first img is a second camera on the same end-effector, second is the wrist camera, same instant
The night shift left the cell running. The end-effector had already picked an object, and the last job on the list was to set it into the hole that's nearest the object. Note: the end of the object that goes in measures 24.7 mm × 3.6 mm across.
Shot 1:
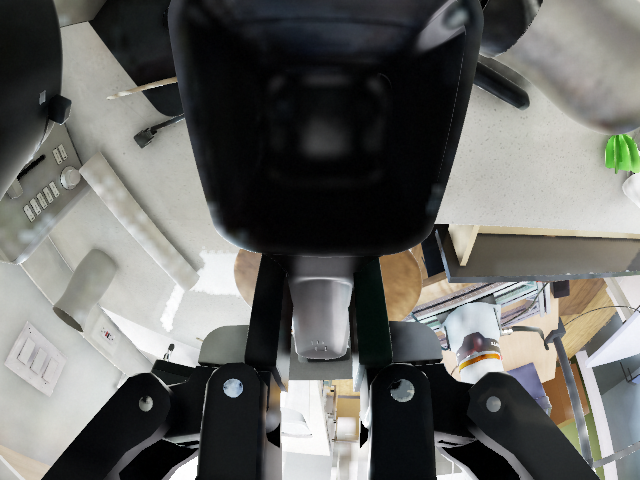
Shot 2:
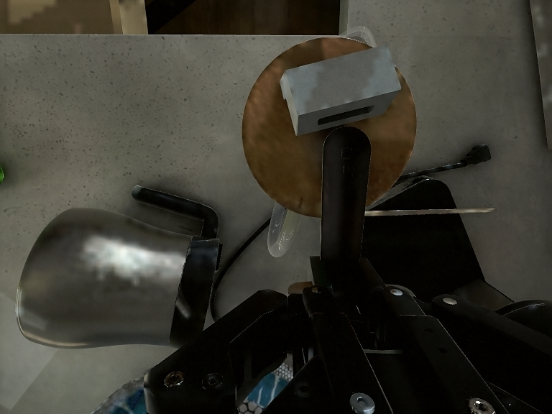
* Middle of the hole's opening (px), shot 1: (323, 354)
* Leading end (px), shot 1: (320, 356)
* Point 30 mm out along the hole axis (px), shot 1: (304, 350)
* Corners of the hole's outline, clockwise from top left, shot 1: (297, 347), (349, 344), (350, 360), (298, 362)
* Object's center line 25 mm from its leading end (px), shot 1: (321, 343)
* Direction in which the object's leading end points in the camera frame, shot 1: [-0.01, 0.59, 0.81]
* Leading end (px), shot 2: (348, 126)
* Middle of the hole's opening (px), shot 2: (345, 115)
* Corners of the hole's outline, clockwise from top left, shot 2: (318, 118), (375, 104), (371, 112), (316, 125)
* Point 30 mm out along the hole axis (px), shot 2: (361, 169)
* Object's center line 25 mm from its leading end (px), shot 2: (345, 175)
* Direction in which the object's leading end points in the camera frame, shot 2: [0.06, -1.00, -0.05]
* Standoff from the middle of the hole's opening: 6.9 mm
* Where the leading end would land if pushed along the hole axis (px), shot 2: (344, 114)
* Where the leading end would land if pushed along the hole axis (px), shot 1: (324, 356)

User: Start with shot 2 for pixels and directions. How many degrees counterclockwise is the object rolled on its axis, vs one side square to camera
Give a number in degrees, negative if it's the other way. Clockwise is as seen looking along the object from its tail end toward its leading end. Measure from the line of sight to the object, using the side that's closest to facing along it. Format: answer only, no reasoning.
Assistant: -12

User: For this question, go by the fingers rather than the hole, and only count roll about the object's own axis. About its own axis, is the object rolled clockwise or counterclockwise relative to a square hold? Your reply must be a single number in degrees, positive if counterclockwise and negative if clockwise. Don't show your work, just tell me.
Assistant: -1

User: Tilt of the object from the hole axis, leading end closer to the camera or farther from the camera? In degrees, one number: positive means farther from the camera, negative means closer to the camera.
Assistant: -5
